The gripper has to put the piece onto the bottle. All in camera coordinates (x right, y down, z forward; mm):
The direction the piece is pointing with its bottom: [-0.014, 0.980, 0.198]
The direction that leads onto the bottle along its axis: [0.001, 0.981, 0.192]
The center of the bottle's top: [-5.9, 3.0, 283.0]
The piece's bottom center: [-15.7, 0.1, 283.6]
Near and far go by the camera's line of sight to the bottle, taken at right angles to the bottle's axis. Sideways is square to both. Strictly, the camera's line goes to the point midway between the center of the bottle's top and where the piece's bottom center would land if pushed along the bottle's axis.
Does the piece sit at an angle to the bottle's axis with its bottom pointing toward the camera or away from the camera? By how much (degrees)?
0.4 degrees away

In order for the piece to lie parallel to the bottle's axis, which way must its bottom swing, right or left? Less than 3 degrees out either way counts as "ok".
ok

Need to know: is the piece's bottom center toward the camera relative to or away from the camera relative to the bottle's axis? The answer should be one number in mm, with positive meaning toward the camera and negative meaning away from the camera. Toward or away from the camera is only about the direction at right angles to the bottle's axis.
-1.5

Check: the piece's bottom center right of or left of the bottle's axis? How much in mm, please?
9.7 mm left
